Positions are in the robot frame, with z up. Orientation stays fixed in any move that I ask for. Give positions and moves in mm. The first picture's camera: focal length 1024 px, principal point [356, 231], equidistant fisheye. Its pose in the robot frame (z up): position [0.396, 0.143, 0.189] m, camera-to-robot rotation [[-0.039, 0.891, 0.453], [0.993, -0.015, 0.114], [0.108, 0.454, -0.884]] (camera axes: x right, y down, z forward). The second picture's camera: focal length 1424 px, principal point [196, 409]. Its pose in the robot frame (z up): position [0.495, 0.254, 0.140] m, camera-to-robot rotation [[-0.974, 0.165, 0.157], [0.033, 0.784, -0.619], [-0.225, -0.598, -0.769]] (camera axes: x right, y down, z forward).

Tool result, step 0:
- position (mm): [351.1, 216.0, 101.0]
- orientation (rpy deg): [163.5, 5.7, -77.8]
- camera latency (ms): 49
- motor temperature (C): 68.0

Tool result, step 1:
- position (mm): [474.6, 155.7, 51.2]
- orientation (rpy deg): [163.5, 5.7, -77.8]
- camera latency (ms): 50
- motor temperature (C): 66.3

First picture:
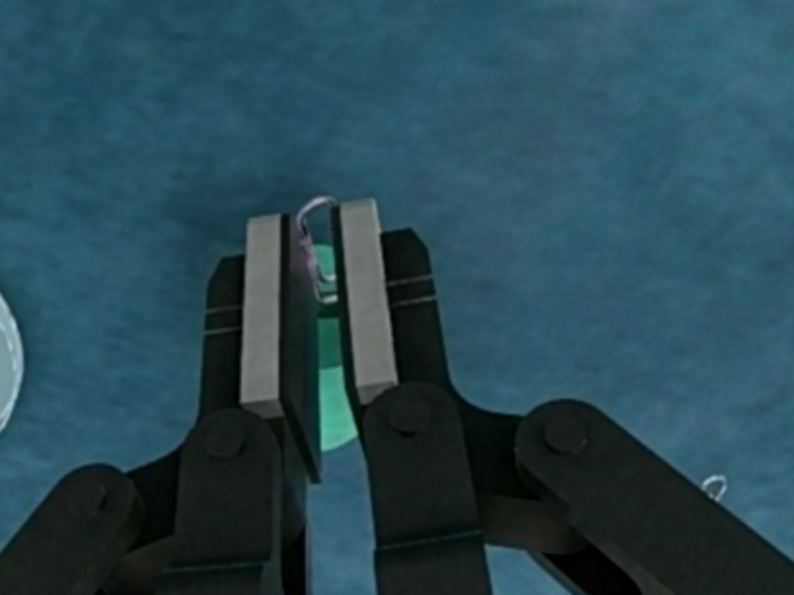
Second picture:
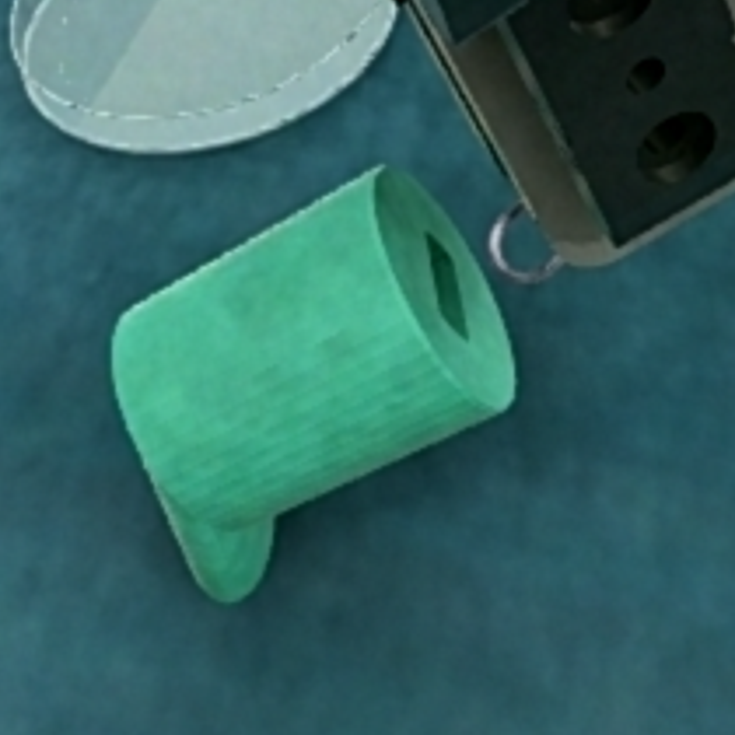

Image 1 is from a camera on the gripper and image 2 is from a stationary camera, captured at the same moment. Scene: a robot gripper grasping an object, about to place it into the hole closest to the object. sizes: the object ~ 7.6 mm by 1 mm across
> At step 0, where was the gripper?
[351.1, 216.0, 101.0]
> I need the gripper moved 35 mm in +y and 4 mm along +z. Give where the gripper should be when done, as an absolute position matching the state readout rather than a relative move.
[474.6, 190.7, 55.2]
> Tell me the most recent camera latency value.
50 ms
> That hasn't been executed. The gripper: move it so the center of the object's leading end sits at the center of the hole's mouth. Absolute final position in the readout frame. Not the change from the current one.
[479.2, 152.0, 45.9]
